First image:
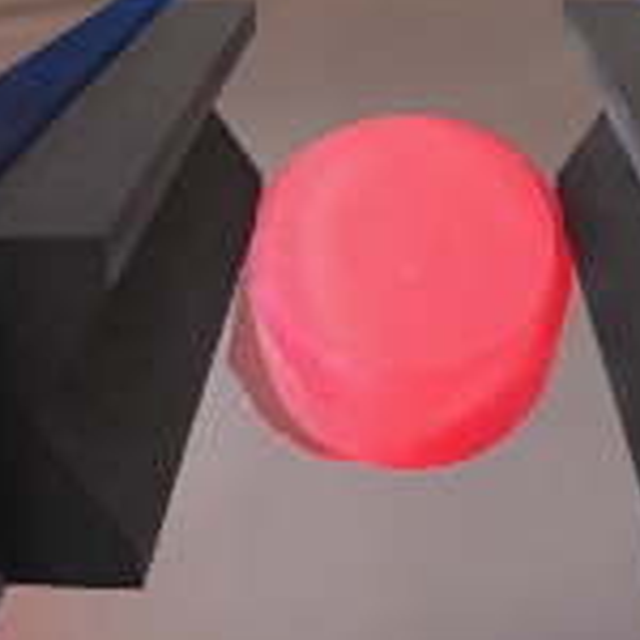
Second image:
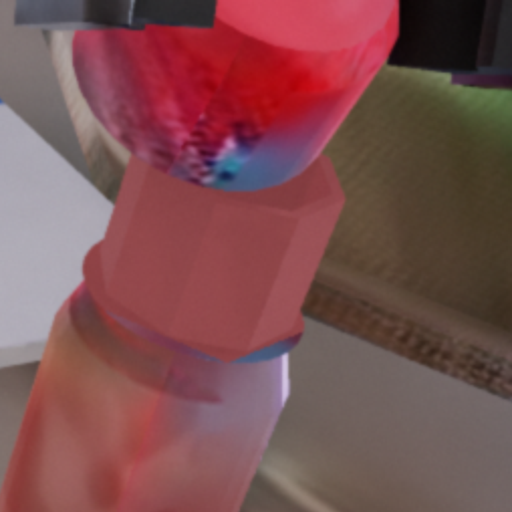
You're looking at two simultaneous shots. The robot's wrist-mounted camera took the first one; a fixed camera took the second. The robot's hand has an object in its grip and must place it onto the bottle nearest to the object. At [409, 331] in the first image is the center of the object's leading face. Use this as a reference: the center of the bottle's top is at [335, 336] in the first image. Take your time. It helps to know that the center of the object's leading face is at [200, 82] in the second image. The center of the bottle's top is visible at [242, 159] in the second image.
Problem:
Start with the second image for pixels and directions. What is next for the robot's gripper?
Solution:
Tilt the object's rear end 9° left and 20° away from the camera, pivoting on its leading end. Move the object 7 mm right and 3 mm away from the camera. Then guide it straight on.
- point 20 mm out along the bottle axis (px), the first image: [322, 325]
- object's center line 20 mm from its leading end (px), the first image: [409, 233]
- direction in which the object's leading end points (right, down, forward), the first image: [-0.01, 0.47, 0.88]
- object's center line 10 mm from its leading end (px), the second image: [238, 18]
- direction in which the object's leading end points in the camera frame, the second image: [-0.25, 0.50, 0.83]
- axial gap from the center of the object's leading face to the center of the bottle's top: 8 mm
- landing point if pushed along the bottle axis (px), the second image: [177, 152]
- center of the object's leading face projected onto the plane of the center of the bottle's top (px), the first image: [409, 335]
